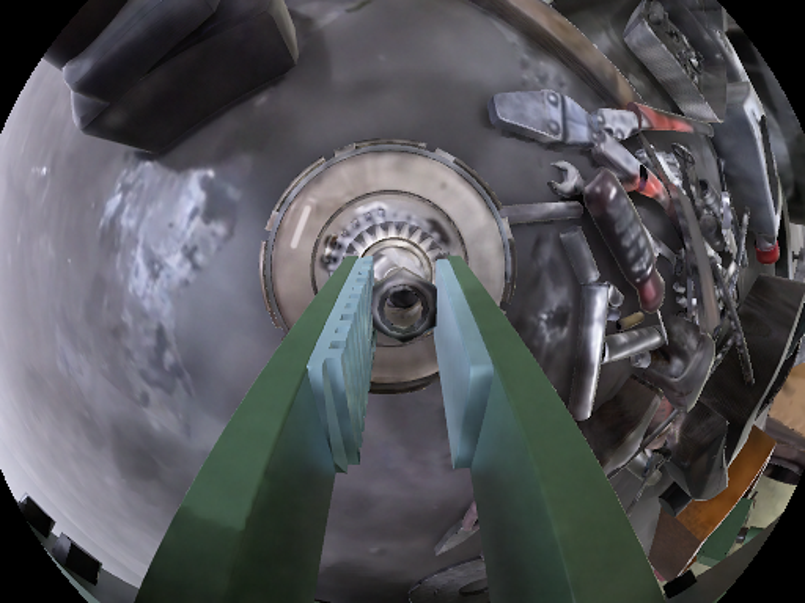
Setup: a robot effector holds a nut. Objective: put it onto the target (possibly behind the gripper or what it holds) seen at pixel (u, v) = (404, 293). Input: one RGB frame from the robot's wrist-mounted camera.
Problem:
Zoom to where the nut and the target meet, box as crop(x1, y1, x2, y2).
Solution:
crop(330, 230, 490, 390)
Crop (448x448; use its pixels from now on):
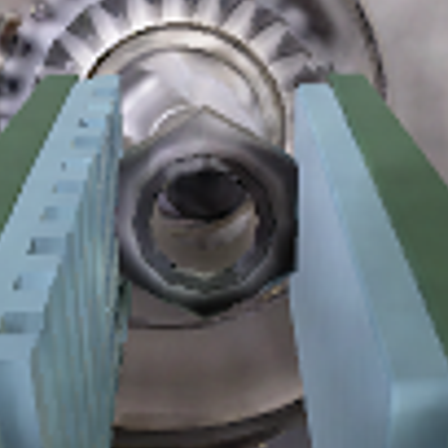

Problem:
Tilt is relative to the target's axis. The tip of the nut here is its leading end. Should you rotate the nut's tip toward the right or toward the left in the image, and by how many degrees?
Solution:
Toward the left, 6.6°

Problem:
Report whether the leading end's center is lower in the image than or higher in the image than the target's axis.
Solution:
lower

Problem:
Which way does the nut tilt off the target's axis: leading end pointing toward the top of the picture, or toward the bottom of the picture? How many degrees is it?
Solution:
0.0°

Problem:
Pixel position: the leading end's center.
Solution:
[204, 203]

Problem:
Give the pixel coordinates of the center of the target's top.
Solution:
[208, 180]

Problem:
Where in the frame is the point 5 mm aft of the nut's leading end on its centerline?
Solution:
[204, 215]

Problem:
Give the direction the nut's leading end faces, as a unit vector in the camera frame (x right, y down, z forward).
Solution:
[0.01, -0.21, 0.98]

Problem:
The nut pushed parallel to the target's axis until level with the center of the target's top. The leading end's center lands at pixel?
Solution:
[203, 200]

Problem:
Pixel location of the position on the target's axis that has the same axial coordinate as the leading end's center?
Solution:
[210, 183]

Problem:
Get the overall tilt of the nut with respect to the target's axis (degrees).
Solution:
6.6
